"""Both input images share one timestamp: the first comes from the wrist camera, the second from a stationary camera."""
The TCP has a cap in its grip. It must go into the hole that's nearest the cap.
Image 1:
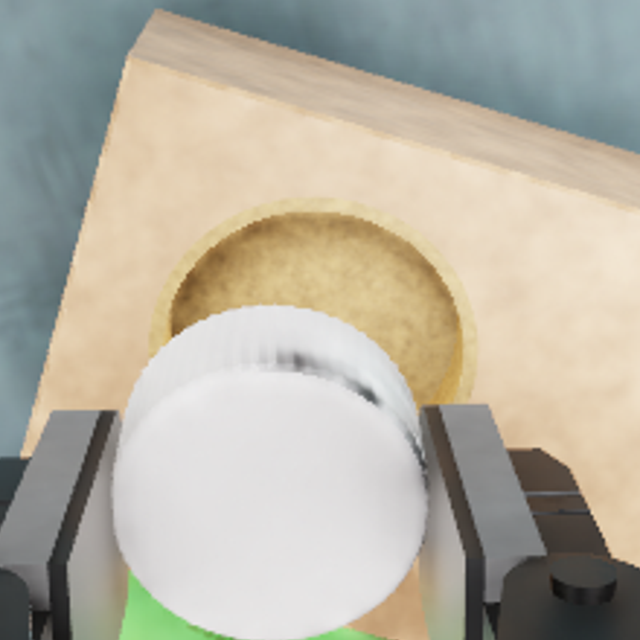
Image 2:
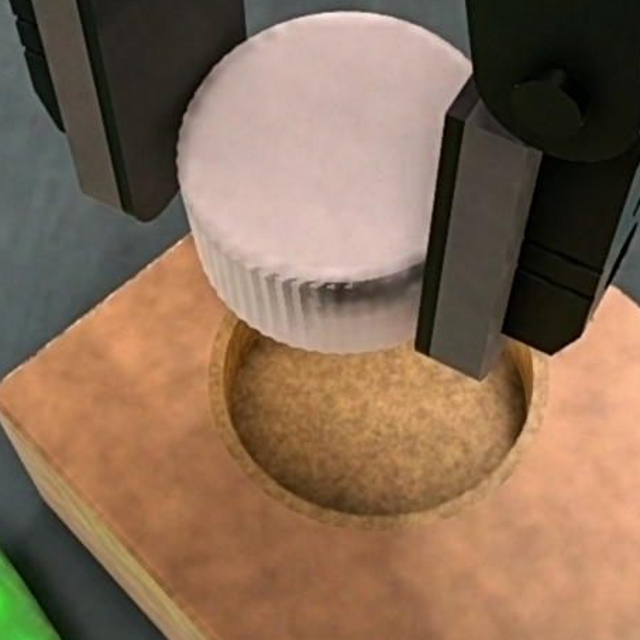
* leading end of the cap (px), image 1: (271, 434)
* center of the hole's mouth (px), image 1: (313, 354)
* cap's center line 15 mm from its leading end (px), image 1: (270, 508)
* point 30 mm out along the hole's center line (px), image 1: (312, 462)
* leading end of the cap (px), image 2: (345, 223)
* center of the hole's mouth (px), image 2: (376, 371)
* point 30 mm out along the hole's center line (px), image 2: (374, 234)
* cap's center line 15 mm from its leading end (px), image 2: (339, 144)
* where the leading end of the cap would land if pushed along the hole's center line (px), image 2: (351, 345)
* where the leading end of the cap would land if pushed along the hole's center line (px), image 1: (277, 342)
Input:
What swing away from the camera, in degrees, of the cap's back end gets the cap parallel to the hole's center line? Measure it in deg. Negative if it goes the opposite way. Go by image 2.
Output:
+3
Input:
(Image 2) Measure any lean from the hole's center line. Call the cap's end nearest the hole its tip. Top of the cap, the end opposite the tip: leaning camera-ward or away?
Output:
Camera-ward
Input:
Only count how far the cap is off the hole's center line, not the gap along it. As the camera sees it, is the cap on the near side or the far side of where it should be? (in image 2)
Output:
the far side
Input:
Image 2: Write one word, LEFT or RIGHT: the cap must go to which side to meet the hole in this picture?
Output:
RIGHT
